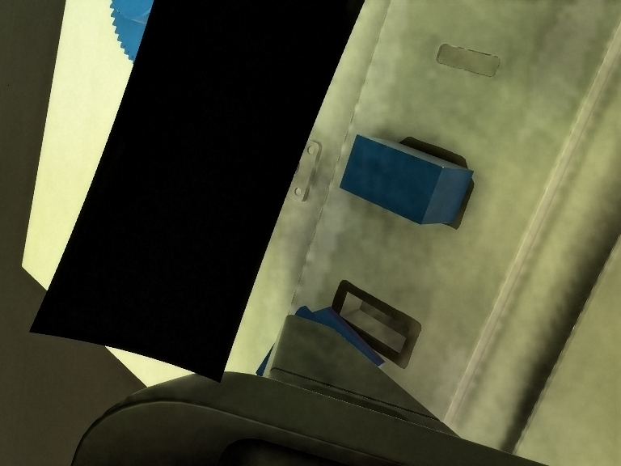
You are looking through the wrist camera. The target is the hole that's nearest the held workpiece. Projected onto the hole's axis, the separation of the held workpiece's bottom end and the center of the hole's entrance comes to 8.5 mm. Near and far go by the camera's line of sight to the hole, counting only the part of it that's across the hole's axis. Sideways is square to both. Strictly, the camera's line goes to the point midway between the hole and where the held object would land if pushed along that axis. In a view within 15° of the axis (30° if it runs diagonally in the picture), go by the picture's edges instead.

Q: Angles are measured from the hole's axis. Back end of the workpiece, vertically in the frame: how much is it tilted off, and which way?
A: 3°, down
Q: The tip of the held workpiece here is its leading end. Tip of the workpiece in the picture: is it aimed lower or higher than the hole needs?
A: higher
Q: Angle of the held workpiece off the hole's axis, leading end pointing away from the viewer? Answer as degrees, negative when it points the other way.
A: 0
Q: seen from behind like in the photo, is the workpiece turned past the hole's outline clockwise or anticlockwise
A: clockwise
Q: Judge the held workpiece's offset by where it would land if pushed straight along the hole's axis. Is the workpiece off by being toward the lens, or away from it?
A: Away from the lens, 2.3 mm.
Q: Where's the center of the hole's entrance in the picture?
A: (371, 322)
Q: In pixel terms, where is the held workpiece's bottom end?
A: (349, 343)
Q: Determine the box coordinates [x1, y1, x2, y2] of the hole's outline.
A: [337, 290, 410, 355]
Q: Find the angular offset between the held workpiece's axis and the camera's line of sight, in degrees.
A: 35°
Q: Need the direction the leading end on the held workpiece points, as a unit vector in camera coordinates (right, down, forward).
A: [0.58, -0.08, 0.81]
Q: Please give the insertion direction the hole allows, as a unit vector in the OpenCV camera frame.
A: [0.60, -0.04, 0.80]
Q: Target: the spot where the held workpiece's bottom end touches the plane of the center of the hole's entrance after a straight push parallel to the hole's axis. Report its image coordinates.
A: (368, 335)
